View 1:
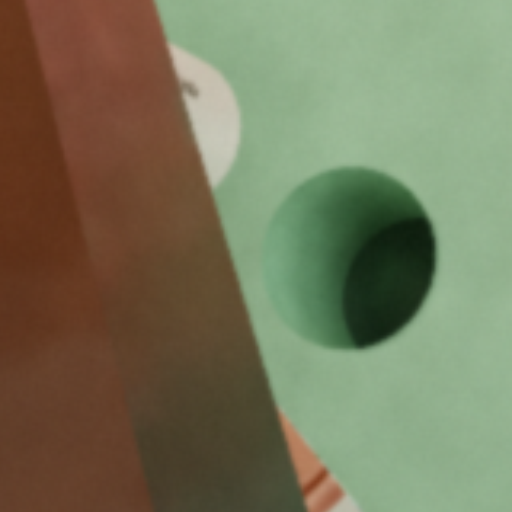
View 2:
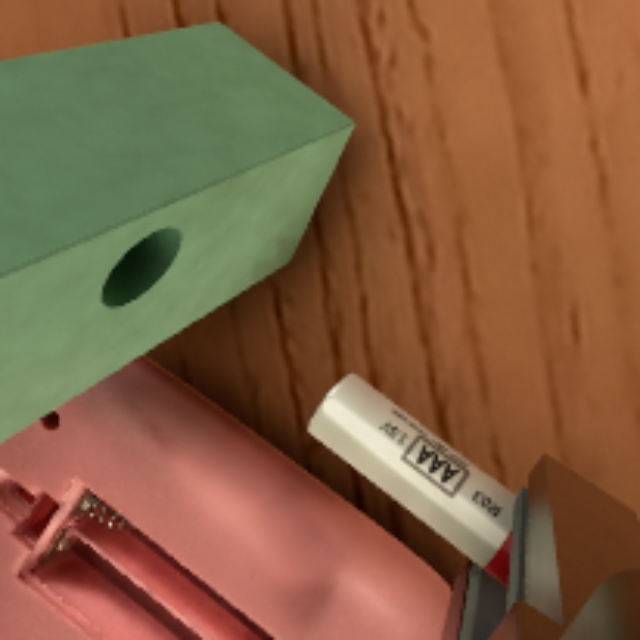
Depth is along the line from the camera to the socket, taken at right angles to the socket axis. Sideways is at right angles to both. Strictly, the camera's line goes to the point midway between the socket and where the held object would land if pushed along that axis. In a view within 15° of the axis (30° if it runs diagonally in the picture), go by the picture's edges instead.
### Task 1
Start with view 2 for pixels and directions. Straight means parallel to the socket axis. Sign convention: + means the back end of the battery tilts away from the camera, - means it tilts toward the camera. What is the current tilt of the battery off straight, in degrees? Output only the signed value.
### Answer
-3.1
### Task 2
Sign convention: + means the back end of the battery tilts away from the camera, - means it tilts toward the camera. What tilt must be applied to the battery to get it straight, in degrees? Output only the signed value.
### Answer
+3.1
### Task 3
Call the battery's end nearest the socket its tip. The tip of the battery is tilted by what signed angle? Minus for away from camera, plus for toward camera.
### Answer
-3.1°
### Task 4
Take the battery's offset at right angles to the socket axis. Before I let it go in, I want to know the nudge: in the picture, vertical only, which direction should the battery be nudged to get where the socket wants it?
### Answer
Down
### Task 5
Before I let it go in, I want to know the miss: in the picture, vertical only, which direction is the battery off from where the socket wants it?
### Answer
Up
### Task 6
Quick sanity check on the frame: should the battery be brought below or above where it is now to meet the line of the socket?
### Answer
Below
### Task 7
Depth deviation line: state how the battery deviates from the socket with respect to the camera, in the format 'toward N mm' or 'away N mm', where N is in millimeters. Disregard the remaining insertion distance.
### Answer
away 2 mm
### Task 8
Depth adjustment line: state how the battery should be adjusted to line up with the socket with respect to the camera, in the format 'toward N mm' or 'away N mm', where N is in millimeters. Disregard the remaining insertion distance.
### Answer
toward 2 mm
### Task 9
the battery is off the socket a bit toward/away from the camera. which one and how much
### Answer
away, 2 mm
